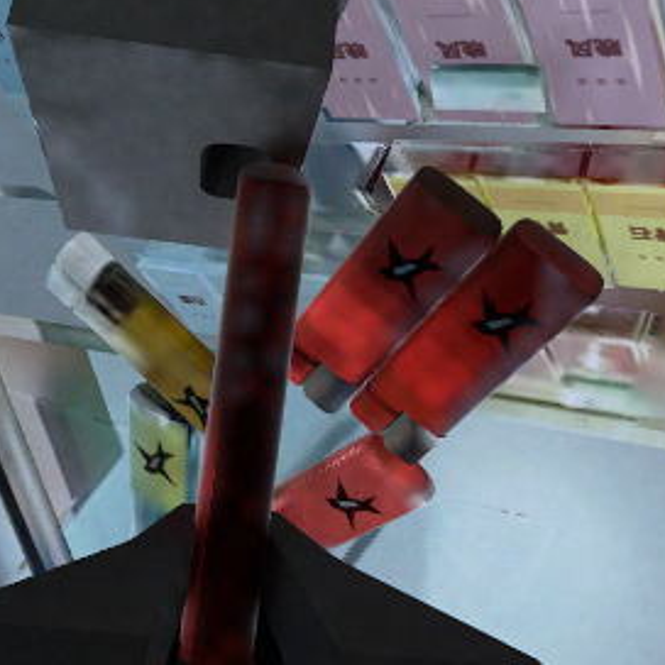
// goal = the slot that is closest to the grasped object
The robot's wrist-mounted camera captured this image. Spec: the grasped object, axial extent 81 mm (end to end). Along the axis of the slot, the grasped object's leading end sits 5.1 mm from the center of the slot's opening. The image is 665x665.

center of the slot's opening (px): (234, 173)
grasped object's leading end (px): (275, 170)
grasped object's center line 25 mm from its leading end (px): (253, 344)
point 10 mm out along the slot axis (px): (226, 234)
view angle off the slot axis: 69°
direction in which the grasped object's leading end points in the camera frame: [0.13, -0.99, -0.01]
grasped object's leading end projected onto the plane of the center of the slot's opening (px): (279, 137)
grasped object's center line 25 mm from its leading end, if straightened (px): (255, 347)
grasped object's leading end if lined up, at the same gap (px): (230, 203)
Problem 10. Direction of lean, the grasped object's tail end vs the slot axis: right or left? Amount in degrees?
0°
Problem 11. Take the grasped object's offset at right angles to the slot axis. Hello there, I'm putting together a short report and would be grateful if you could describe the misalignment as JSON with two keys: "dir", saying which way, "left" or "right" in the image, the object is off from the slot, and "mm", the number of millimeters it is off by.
{"dir": "right", "mm": 6.1}
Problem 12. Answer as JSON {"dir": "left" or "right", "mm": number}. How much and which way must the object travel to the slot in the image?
{"dir": "left", "mm": 6.1}
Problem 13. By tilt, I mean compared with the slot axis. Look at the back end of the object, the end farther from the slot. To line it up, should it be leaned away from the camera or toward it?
Toward it
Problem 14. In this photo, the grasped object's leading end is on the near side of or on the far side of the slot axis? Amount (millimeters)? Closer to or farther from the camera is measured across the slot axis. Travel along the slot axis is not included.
16.4 mm to the near side
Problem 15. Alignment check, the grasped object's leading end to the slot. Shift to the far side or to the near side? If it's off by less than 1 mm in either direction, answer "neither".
far side
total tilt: 27°
